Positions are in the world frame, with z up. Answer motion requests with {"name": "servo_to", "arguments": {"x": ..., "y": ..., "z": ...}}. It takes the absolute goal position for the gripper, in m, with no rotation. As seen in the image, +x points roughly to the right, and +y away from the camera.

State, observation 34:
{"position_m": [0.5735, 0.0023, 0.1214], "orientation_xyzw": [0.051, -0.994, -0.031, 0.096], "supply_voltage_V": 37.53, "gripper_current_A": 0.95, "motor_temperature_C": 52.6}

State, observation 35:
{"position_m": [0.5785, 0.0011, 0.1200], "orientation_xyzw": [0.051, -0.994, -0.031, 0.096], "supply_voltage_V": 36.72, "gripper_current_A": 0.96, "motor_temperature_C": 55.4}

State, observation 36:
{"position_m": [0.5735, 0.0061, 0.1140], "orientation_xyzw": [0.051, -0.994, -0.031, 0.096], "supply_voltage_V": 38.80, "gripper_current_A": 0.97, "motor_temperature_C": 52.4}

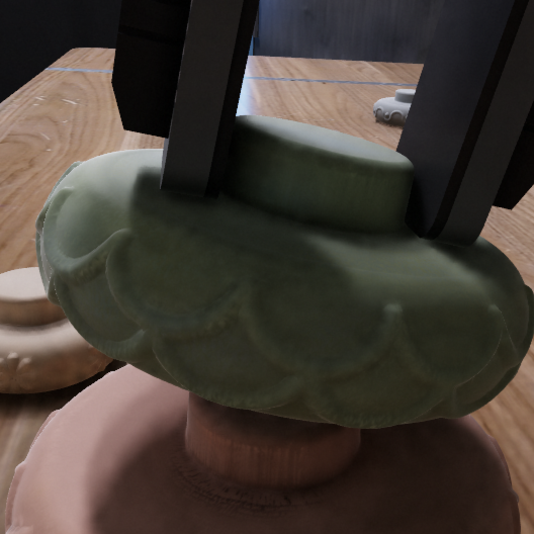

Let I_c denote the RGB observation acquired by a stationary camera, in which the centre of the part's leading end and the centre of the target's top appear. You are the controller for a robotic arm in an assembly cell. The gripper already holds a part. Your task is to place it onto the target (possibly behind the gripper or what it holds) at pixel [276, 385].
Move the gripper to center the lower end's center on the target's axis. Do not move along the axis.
{"name": "servo_to", "arguments": {"x": 0.5734, "y": 0.0061, "z": 0.1140}}
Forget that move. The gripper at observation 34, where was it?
[0.5735, 0.0023, 0.1214]
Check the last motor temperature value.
52.4 C
